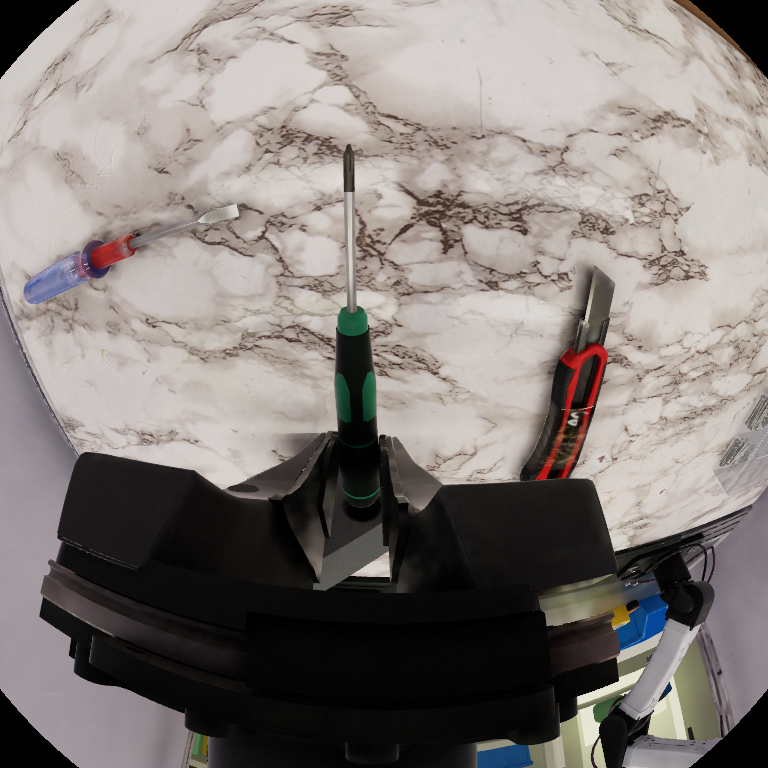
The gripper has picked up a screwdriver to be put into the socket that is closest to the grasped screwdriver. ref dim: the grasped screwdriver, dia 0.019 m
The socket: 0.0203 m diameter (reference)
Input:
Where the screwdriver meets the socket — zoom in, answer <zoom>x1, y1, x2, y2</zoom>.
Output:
<zoom>250, 400, 440, 590</zoom>
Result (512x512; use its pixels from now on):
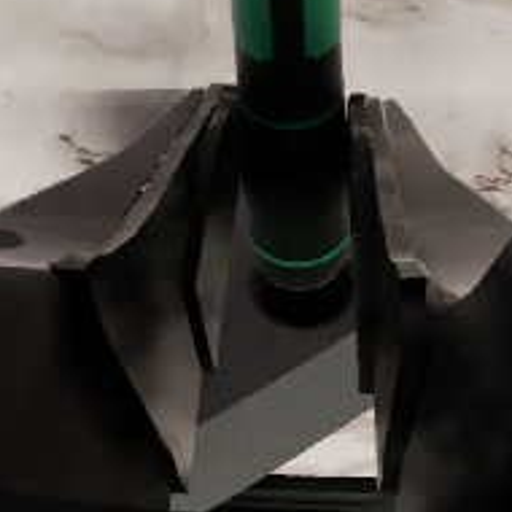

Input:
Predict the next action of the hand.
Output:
Swing the screwdriver's back end 5 degrees away from the camera, pivoting on its leading end. Move the screwdriver 2 mm away from the camera. Then push it straight in.
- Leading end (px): (300, 255)
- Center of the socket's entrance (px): (304, 284)
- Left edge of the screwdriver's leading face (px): (256, 258)
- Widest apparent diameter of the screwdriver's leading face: 89 px
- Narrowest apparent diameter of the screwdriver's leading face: 74 px
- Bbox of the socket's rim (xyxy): [253, 245, 354, 326]
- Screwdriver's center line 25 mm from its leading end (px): (295, 178)
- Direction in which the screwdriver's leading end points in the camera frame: [-0.02, 0.77, 0.64]
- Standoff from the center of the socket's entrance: 12 mm
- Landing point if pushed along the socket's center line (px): (303, 291)
